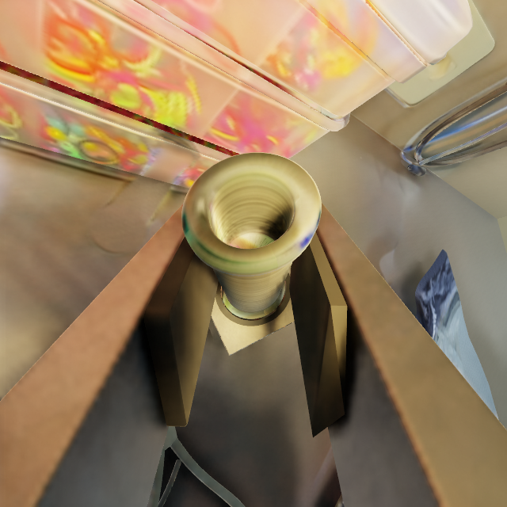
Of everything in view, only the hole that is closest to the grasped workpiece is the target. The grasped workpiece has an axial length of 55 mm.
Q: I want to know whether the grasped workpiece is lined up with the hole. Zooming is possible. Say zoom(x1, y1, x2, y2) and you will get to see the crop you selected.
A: zoom(200, 170, 350, 320)
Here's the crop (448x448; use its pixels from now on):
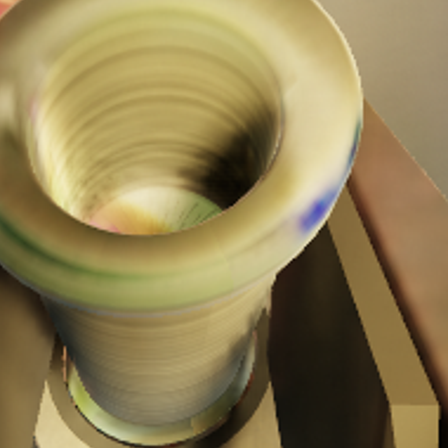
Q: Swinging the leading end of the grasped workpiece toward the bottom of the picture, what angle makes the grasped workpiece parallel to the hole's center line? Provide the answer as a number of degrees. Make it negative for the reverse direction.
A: -8
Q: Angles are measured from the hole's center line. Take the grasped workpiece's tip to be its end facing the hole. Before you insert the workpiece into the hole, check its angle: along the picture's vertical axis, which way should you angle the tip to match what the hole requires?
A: Up
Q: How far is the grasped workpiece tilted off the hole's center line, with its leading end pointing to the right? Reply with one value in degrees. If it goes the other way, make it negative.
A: +5
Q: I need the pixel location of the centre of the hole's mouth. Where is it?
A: [161, 354]
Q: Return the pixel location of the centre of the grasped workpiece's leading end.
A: [159, 353]
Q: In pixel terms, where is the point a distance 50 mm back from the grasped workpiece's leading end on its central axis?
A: [131, 185]
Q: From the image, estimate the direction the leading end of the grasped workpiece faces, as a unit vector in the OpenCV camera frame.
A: [0.03, 0.29, 0.96]
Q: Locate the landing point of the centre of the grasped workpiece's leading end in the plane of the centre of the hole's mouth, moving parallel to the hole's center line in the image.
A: [157, 355]
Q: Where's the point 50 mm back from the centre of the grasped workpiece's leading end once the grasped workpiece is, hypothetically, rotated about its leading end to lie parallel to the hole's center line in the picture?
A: [218, 310]
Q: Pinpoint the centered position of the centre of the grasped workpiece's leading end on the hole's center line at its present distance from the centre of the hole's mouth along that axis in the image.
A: [163, 353]
